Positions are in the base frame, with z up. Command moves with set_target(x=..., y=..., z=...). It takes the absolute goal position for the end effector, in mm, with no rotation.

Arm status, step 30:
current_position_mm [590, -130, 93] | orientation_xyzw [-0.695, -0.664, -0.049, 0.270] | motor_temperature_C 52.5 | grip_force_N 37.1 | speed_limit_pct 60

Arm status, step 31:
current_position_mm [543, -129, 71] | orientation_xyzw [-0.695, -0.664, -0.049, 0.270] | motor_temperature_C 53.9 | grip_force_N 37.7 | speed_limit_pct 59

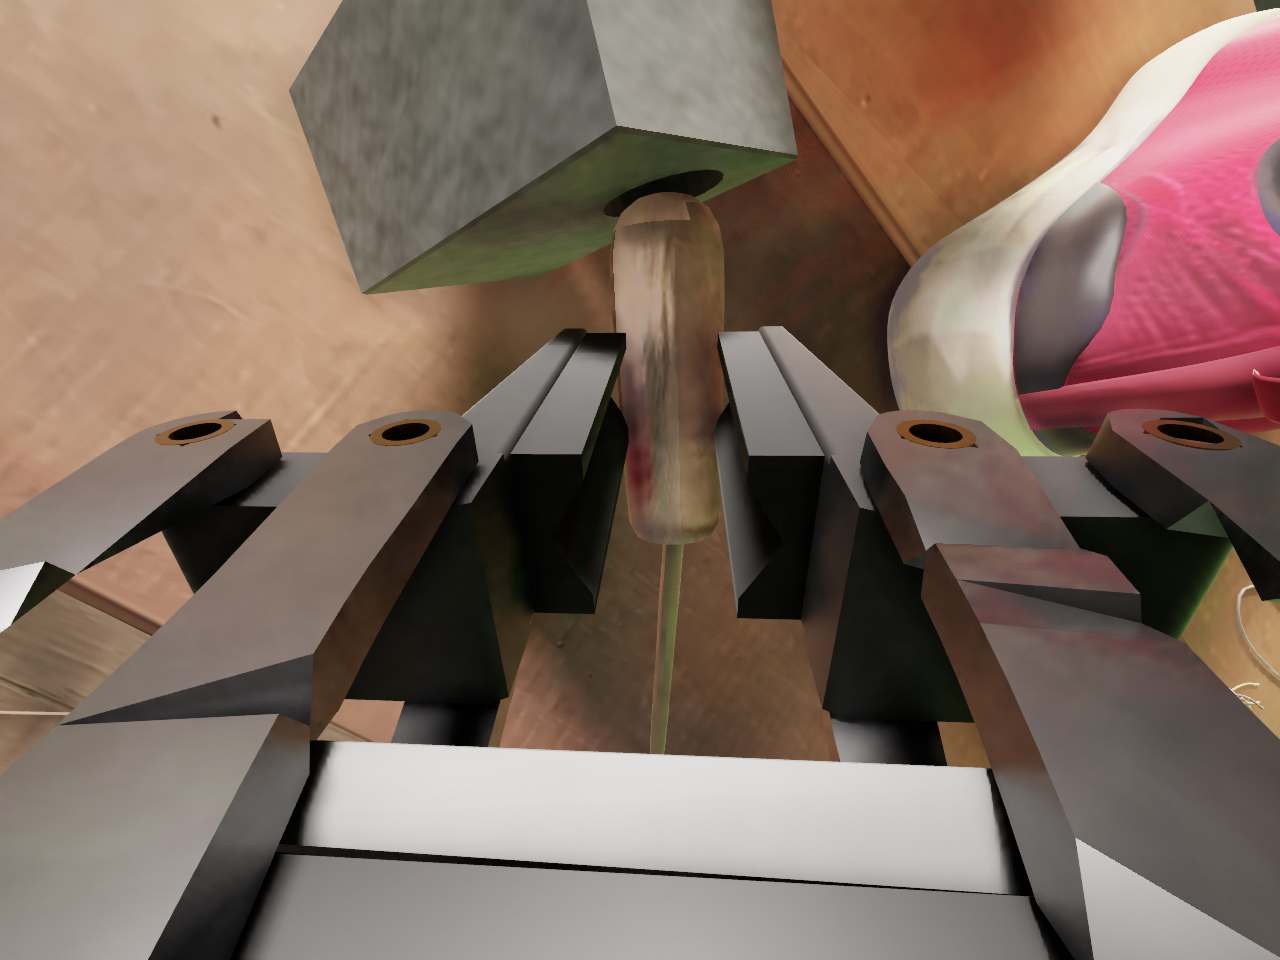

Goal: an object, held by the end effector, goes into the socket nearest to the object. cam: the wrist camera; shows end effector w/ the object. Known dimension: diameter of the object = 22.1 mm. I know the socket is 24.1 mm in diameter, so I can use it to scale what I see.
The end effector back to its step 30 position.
set_target(x=590, y=-130, z=93)
